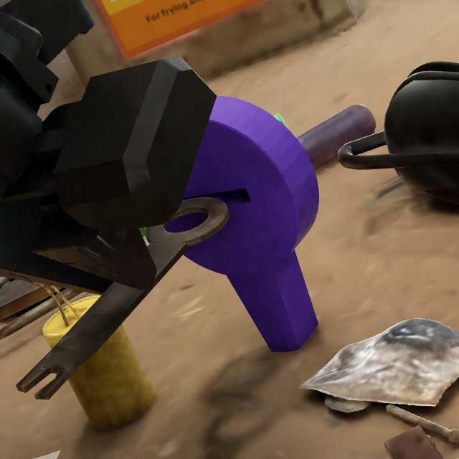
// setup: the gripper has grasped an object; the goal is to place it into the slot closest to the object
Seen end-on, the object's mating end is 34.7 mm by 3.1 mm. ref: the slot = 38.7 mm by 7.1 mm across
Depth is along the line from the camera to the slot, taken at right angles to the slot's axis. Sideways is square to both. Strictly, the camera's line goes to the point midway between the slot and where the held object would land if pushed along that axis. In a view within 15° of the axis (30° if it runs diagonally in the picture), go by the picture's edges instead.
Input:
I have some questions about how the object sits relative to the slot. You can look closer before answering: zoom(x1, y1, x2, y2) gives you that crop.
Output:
zoom(60, 130, 290, 360)
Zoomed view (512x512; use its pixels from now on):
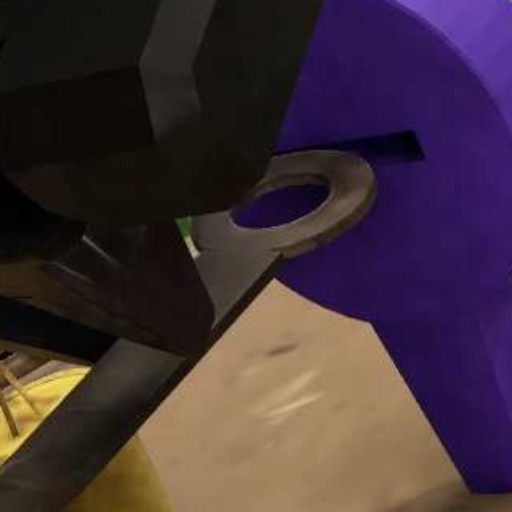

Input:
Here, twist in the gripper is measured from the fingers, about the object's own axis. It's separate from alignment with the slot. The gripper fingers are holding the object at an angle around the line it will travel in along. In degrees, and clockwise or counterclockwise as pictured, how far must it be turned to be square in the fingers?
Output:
10 degrees, counterclockwise

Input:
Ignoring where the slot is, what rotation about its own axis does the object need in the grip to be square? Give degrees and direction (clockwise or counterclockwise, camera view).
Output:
10° counterclockwise

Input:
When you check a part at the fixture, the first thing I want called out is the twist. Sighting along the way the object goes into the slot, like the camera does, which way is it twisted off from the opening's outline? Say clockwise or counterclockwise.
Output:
clockwise

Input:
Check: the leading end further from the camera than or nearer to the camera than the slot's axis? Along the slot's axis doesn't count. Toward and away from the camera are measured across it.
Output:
further

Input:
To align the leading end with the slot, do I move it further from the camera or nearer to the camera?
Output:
nearer

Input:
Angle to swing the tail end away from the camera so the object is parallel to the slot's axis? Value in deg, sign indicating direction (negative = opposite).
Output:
-1

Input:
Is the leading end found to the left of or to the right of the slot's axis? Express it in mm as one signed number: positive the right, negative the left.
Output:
-2.6

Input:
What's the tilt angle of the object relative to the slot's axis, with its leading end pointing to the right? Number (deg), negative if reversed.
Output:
-1

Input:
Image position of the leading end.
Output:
(328, 155)

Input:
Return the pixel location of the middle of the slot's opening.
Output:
(345, 156)

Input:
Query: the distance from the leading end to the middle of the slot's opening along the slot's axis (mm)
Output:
0.6 mm

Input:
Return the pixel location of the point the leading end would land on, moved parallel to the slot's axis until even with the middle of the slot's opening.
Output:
(330, 154)

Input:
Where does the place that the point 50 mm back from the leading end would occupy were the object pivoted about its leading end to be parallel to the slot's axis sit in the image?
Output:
(206, 282)

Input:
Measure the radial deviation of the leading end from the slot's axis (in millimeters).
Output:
3.7 mm
